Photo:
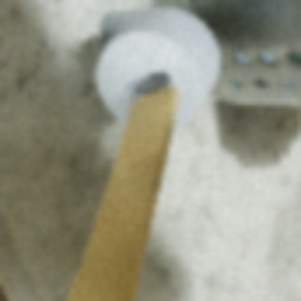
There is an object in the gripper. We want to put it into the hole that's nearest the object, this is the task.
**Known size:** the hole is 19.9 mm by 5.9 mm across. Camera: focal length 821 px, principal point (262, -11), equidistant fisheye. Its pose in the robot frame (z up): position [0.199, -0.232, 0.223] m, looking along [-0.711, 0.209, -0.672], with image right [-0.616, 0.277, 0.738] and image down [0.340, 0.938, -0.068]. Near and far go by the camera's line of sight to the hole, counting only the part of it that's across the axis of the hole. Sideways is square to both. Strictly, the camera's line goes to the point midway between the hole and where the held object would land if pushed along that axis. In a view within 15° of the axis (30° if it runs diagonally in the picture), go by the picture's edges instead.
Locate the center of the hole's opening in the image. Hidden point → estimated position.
(146, 83)
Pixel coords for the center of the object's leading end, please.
(157, 95)
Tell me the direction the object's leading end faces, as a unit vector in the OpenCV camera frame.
[-0.04, -0.18, 0.98]
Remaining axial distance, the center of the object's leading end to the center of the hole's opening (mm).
Unclear from this far: roughly 0 to 10 mm. A closer look would settle it.
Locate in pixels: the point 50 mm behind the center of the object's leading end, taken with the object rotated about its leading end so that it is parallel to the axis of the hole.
(104, 158)
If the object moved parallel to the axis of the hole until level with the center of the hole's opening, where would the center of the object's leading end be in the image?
(161, 90)
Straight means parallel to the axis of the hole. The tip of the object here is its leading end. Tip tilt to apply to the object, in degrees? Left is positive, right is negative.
-7°
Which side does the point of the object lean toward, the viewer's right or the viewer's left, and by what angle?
The viewer's left, 7°
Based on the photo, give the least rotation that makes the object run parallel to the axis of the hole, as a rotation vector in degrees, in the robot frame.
[-1, 16, 1]
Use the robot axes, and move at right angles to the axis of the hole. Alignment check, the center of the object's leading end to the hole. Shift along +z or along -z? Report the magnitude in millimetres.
-z, 4.2 mm
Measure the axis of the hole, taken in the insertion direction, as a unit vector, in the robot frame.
[-0.89, 0.00, -0.46]
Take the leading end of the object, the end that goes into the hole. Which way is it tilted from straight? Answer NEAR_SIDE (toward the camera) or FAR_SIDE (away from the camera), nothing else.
FAR_SIDE
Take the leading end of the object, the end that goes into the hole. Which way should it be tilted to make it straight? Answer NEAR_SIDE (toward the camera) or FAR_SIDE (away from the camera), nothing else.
NEAR_SIDE
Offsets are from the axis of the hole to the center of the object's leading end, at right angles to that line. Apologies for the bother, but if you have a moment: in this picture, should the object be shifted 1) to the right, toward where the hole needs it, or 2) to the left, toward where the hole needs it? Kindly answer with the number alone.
2
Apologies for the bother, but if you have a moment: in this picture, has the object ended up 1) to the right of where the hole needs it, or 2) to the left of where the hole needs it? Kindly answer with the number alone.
1
